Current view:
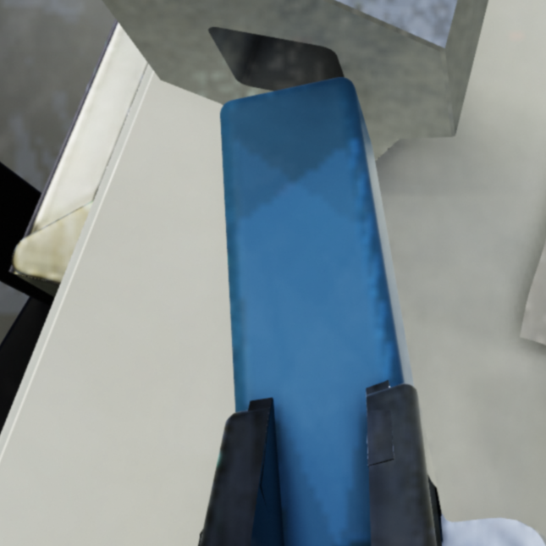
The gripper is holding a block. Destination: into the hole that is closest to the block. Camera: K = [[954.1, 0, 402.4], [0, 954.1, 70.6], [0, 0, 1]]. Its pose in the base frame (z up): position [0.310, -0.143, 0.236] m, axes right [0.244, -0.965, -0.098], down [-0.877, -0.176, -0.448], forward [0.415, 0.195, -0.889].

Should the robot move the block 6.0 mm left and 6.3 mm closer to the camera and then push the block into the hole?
Not yet. That move goes the wrong way. Tilt the block's back end 19° left and 20° farther from the camera, pivoting on its leading end. Roll it 3° clockwise, as seen from its back end. Shift the block 6.0 mm left and 6.3 mm farther from the camera. Then slide it straight in.
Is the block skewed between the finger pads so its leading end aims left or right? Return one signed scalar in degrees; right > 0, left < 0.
-1
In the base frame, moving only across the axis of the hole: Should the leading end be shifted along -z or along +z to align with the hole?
-z
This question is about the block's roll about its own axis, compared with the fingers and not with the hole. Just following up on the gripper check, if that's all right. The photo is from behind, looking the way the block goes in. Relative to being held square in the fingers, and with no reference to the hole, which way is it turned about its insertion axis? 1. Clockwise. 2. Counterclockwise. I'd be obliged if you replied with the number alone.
2
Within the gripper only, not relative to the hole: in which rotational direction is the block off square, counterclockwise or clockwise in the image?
Counterclockwise
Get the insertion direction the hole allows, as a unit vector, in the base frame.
[1.00, 0.00, 0.00]
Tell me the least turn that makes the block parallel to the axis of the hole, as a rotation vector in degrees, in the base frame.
[0, -12, -25]
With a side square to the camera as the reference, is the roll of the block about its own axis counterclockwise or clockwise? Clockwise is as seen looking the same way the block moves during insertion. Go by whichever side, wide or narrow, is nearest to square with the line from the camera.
counterclockwise
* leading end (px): [298, 122]
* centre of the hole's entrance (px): [283, 67]
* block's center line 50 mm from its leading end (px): [329, 386]
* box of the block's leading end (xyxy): [217, 69, 371, 170]
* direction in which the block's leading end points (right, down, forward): [-0.16, -0.76, 0.63]
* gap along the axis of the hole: 12.0 mm
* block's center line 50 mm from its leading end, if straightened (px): [209, 400]
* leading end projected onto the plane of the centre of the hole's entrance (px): [316, 65]
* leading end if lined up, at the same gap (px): [264, 123]
